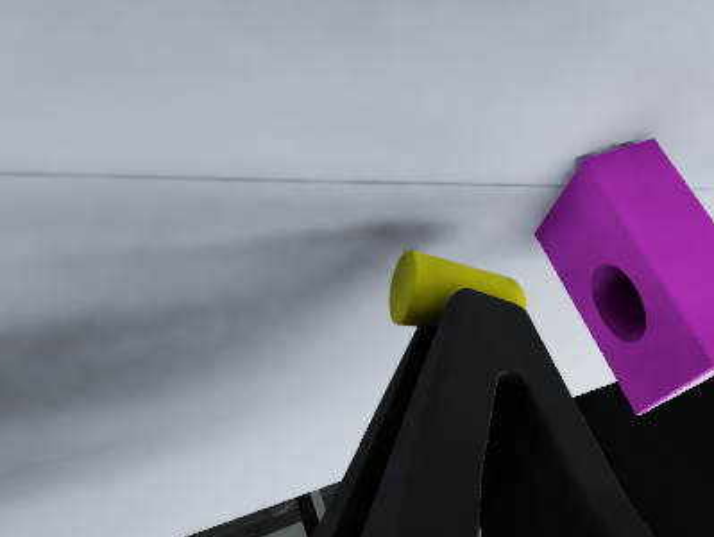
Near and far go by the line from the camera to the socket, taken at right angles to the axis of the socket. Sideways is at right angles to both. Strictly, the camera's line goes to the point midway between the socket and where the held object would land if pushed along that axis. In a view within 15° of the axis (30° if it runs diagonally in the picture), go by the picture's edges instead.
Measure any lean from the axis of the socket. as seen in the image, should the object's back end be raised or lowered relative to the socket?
it should be lowered.
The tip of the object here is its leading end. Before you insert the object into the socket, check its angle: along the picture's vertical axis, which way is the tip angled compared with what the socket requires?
Down
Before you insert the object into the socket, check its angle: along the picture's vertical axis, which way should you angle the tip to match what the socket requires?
Up
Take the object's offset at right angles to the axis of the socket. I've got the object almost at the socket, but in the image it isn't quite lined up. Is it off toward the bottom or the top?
top
